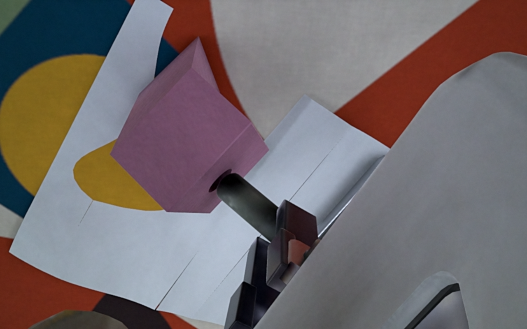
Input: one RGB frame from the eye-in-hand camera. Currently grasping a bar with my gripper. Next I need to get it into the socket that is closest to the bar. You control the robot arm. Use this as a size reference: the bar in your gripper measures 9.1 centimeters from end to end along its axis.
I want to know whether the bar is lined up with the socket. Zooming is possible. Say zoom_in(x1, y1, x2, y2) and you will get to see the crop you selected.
zoom_in(180, 130, 300, 250)
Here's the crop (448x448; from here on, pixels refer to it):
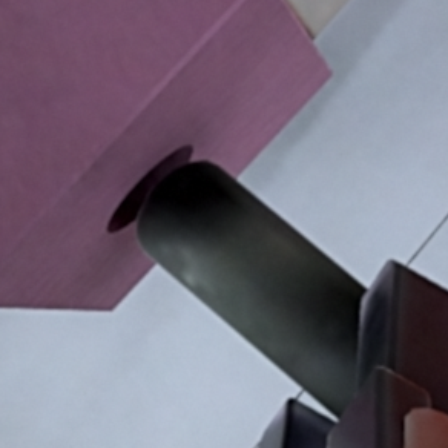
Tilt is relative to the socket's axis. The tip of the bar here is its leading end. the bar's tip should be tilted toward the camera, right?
yes
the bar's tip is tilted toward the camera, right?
no
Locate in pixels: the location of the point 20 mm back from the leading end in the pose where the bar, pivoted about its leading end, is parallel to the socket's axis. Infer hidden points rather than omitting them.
(263, 290)
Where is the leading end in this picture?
(157, 188)
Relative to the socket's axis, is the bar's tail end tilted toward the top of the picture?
yes
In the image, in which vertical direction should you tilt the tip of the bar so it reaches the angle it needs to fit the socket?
Up
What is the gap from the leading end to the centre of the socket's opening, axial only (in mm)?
1.0
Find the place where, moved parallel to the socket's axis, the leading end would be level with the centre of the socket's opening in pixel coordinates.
(152, 183)
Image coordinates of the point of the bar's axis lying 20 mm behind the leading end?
(267, 281)
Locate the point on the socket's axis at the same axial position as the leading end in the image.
(155, 194)
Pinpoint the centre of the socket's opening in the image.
(150, 189)
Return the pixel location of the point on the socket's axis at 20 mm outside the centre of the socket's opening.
(255, 290)
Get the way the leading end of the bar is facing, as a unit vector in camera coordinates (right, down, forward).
[-0.75, -0.60, 0.27]
